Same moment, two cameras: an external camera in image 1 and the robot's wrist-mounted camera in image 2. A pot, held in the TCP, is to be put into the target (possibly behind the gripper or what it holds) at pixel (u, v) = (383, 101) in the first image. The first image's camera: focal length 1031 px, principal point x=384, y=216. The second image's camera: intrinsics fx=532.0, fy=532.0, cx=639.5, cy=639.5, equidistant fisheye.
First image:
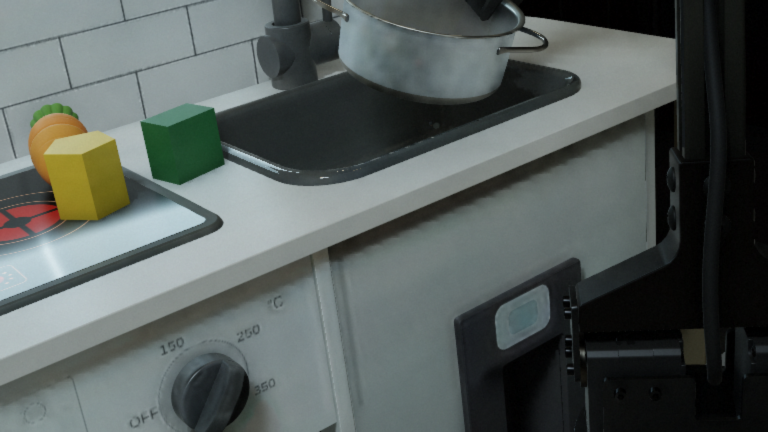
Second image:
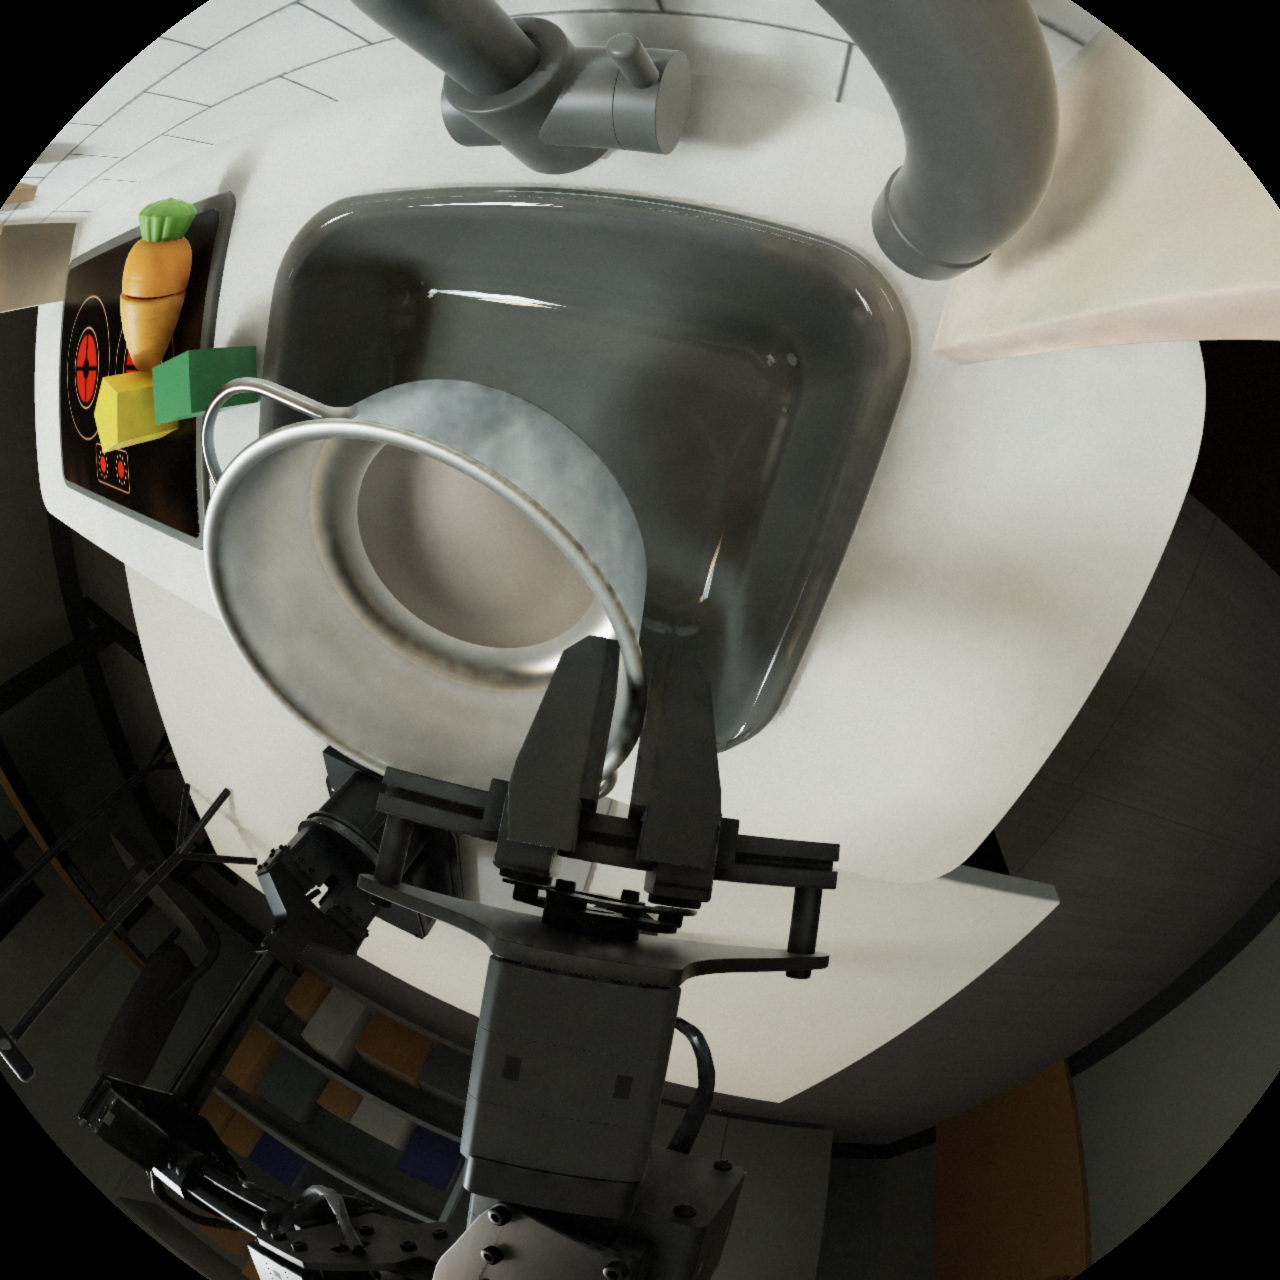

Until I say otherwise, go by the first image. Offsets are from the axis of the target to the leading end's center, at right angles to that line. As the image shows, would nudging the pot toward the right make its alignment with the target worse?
Yes
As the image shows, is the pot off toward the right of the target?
Yes
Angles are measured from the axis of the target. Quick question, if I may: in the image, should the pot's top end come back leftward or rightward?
It should come back 16° leftward.
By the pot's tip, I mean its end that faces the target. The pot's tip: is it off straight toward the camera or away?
Away, by 7°.
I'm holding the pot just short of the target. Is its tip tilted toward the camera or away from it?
Away from the camera.
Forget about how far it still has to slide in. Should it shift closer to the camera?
No
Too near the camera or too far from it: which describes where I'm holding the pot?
Too near the camera.
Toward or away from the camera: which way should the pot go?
Away from the camera
